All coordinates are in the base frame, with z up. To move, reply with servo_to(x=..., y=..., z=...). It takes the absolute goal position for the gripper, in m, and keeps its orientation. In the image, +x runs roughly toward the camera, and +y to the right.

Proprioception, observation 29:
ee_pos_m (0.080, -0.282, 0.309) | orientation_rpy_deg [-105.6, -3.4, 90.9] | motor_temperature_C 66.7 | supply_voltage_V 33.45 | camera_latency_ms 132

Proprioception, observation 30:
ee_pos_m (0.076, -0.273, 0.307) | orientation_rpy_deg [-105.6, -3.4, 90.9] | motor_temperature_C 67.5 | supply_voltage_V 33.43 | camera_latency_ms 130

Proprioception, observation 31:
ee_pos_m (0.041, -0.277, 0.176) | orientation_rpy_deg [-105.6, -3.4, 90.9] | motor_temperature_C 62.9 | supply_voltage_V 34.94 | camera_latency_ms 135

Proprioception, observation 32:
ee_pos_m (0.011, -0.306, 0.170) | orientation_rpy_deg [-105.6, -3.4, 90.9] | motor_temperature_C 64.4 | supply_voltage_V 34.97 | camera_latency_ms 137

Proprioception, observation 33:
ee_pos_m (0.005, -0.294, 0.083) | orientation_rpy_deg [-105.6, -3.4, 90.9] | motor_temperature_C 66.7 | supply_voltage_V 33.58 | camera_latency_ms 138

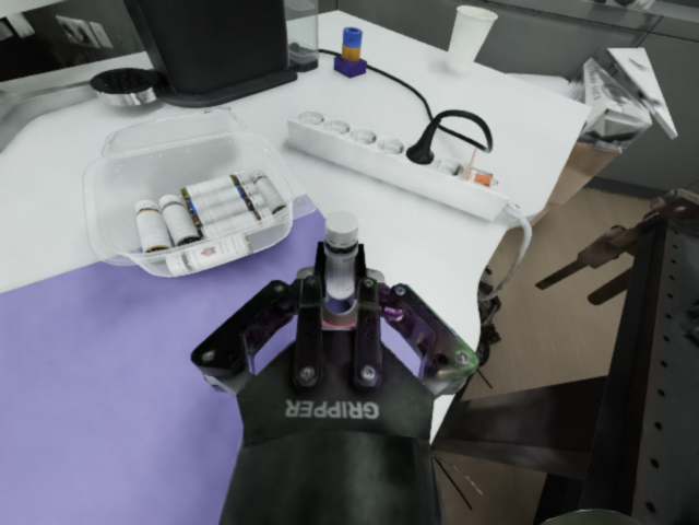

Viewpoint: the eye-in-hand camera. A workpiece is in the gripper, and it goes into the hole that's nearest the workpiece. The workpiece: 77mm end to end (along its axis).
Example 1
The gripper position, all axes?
(0.005, -0.294, 0.083)
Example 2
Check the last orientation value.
[-105.6, -3.4, 90.9]
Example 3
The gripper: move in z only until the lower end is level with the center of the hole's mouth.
servo_to(x=0.005, y=-0.294, z=0.064)
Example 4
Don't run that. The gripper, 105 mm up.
servo_to(x=0.005, y=-0.294, z=0.188)
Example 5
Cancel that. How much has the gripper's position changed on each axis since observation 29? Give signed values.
(-0.075, -0.012, -0.226)
